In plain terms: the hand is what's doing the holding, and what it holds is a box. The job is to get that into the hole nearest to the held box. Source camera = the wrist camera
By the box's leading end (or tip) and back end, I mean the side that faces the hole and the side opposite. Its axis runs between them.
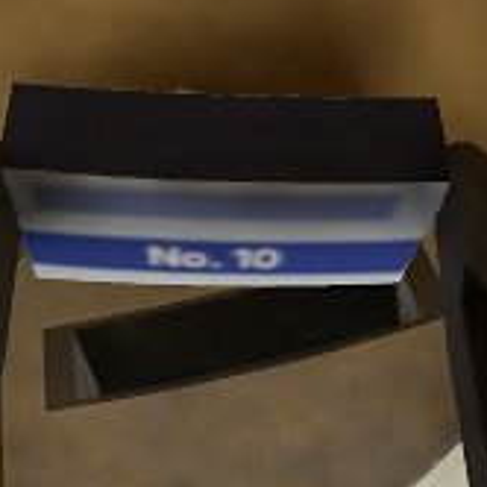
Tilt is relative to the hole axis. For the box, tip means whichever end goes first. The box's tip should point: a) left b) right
b
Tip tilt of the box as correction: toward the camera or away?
As correction, the tip should be tilted 17° toward the camera.
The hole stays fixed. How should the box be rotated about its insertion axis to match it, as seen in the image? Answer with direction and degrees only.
counterclockwise 11 degrees
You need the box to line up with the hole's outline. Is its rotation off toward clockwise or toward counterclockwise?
It's off toward clockwise.
